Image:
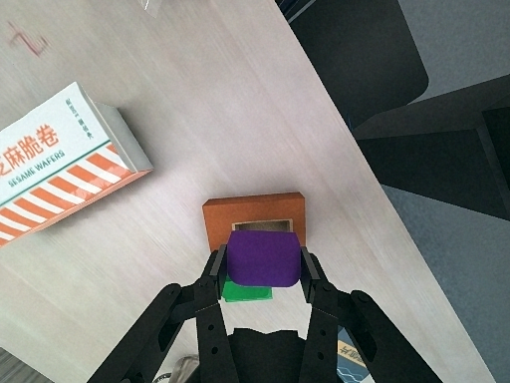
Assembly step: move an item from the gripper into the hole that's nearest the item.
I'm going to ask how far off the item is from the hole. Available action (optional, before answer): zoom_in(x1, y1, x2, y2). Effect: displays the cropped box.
zoom_in(200, 150, 330, 280)
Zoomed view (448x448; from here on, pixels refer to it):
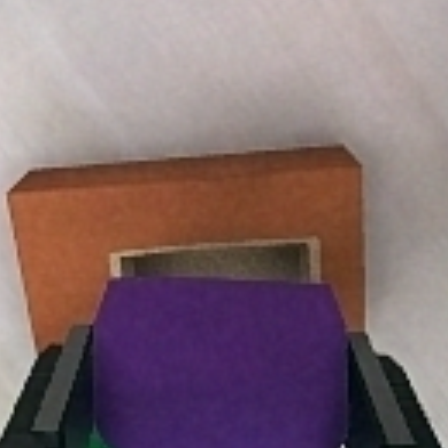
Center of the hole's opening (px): [217, 291]
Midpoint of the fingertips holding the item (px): [217, 360]
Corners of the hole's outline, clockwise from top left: [118, 254], [309, 241], [312, 327], [130, 338]
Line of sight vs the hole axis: 30 deg
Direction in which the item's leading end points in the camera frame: [0.03, -0.32, 0.95]
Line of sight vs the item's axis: 37 deg
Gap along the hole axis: 31.6 mm
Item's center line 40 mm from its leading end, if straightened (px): [221, 428]
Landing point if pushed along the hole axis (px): [216, 270]
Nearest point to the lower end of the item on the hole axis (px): [219, 347]
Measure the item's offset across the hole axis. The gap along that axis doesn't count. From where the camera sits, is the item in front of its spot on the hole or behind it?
in front
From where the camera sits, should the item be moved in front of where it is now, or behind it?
behind
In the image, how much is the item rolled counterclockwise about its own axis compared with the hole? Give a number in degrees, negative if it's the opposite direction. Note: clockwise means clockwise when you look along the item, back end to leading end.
-6
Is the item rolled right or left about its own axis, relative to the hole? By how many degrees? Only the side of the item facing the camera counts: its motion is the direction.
Right, 6 deg
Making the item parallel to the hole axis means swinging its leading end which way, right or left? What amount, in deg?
0 deg
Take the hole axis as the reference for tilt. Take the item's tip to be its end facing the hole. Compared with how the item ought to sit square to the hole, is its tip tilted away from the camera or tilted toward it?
Toward it
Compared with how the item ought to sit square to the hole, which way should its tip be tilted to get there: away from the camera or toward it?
Away from the camera
